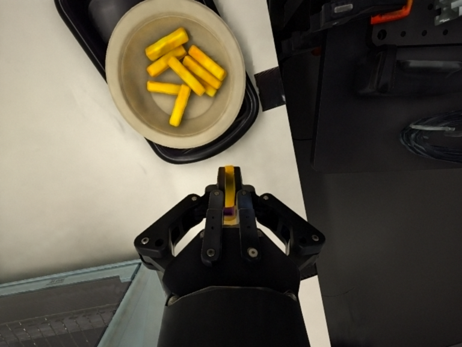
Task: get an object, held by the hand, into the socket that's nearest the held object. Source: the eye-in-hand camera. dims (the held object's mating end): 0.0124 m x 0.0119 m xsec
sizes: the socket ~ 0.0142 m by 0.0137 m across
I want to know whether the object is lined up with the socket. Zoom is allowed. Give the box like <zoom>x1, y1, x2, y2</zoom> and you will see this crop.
<zoom>180, 150, 280, 250</zoom>
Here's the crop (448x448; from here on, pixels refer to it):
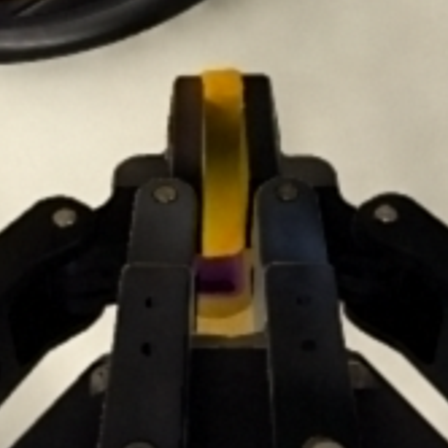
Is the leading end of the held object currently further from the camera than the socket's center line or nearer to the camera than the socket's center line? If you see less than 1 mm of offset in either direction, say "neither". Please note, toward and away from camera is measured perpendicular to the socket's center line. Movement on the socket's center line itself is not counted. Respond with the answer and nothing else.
Nearer
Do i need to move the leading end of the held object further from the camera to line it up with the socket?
Yes
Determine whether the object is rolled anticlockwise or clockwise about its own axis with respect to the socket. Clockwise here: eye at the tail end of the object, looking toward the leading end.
Anticlockwise
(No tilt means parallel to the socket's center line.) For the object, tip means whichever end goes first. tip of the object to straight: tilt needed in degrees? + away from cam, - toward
+14.8°
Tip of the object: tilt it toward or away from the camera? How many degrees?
Away, 14.8°
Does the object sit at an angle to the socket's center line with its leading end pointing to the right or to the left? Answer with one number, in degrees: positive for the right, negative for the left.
0.6
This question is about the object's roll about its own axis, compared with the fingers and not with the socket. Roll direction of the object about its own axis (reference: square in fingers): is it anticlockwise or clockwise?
Anticlockwise
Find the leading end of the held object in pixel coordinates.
(218, 243)
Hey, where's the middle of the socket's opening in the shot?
(214, 271)
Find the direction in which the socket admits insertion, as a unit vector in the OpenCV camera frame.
[-0.03, 0.61, 0.79]
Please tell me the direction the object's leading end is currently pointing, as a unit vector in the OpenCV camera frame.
[-0.03, 0.79, 0.61]
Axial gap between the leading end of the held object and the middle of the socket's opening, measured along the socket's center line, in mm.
25.7 mm
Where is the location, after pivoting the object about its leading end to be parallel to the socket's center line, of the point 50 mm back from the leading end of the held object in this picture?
(223, 132)
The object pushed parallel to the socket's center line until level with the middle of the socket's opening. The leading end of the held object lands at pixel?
(216, 287)
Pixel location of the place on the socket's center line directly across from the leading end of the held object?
(215, 226)
